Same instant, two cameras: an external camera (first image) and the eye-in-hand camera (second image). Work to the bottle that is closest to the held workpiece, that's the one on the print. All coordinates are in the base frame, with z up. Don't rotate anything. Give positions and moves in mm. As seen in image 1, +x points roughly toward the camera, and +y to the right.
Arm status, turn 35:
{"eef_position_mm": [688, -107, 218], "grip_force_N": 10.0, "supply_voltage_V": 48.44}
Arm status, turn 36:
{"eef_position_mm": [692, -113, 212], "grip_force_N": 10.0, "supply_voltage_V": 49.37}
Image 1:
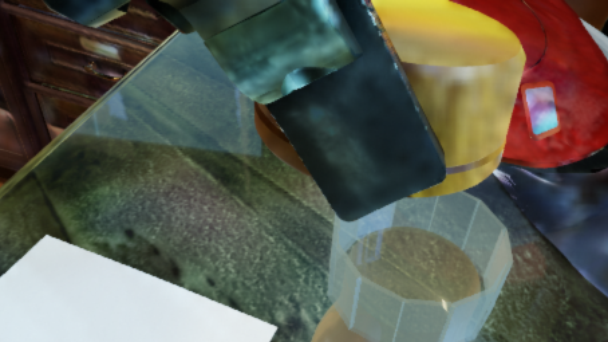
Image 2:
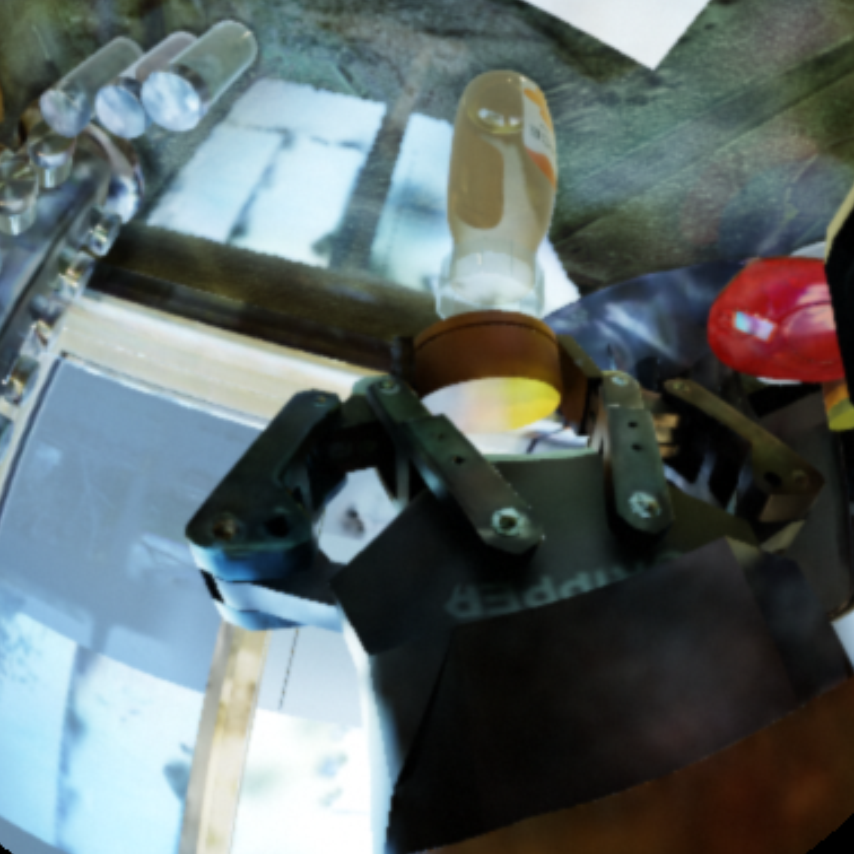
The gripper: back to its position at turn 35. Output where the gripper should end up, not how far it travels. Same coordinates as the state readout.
[688, -107, 218]

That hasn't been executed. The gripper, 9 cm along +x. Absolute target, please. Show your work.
Now at [692, -113, 212]
Move by [90, 0, 0]
x: 692 + 90 = 782
y: -113 + 0 = -113
z: 212 + 0 = 212
Answer: [782, -113, 212]

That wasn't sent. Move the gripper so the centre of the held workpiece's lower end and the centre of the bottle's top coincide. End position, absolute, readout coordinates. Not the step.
[690, -98, 181]
